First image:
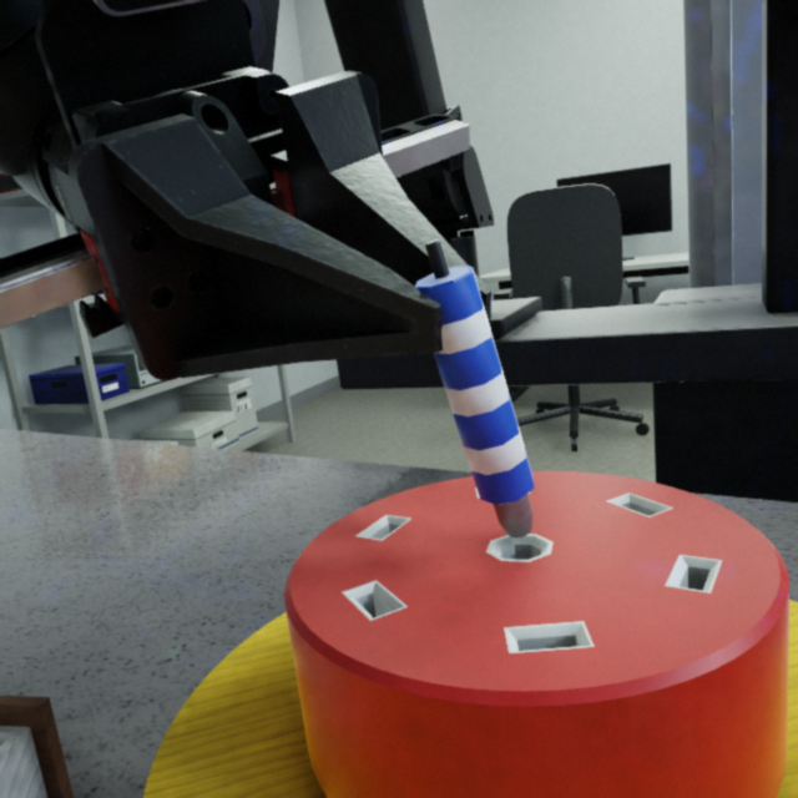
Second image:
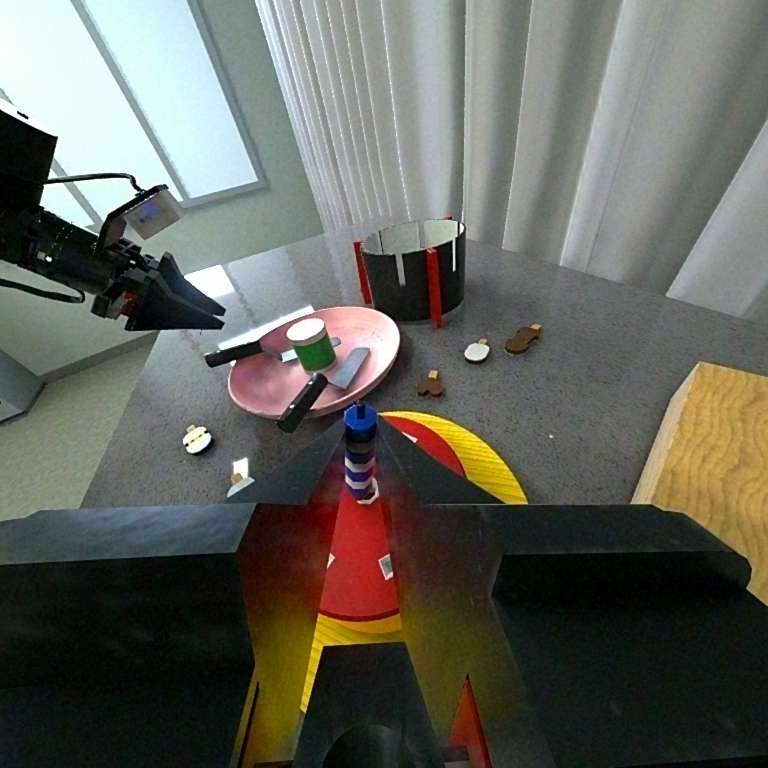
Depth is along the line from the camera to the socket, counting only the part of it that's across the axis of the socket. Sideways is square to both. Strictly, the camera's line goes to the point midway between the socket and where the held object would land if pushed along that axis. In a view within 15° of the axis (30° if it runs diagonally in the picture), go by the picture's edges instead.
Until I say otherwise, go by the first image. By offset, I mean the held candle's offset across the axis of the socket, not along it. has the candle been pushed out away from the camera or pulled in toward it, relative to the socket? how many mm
pushed out away from the camera, 4.9 mm

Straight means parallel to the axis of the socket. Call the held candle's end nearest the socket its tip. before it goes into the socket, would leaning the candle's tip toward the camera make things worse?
no

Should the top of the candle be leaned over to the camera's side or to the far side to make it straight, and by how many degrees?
To the far side, 10 degrees.

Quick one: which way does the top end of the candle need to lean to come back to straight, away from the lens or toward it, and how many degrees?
Away from the lens, 10°

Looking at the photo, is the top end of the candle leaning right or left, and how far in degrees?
Left, 11°

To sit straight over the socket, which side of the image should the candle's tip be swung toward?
Left

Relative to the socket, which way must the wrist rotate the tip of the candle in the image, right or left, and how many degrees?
Left, 11 degrees
